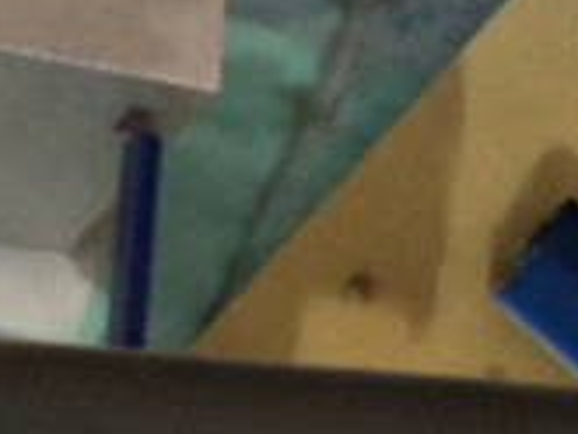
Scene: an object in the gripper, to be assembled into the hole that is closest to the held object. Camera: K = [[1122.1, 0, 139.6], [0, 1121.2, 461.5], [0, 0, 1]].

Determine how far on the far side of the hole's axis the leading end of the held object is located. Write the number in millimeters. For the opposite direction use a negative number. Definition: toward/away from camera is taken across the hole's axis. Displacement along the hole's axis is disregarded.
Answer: +2.0
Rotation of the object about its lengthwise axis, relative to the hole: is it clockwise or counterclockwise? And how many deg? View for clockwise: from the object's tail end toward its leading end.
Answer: Unclear from this view: somewhere between 22° clockwise and 8° counterclockwise. I'd look again from closer, or from another side.
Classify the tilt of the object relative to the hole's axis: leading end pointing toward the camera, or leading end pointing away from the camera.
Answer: toward
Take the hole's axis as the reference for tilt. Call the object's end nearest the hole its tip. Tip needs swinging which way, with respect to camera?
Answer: Away from the camera.
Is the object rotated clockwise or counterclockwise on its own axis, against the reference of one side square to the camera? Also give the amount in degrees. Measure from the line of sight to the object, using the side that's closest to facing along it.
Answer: Unclear from this view: somewhere between 26° clockwise and 4° counterclockwise. A closer look or another angle would help.
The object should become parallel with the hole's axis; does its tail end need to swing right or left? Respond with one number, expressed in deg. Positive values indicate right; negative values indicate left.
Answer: +1
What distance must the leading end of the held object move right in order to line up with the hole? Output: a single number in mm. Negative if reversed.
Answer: -0.3
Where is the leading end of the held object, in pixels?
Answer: [142, 138]
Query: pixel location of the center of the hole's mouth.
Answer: [141, 121]
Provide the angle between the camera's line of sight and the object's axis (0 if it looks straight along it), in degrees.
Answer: 77°
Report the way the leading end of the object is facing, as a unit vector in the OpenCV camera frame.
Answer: [0.08, -1.00, -0.05]
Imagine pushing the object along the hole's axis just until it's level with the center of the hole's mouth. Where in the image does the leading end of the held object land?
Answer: [142, 126]
